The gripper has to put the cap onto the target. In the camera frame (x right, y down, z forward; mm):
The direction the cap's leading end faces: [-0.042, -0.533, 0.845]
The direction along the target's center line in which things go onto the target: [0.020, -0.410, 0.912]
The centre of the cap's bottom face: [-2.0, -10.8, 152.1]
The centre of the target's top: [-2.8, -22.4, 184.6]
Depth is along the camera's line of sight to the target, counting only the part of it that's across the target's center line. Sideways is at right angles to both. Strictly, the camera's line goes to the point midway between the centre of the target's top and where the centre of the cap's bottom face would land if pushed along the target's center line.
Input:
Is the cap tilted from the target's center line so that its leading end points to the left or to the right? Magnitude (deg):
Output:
4 degrees left
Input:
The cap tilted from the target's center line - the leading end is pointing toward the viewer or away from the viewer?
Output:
Toward
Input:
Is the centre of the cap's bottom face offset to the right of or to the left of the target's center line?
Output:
Right
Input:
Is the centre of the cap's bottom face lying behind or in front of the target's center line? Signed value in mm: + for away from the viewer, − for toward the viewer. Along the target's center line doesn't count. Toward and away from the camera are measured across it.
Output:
-3
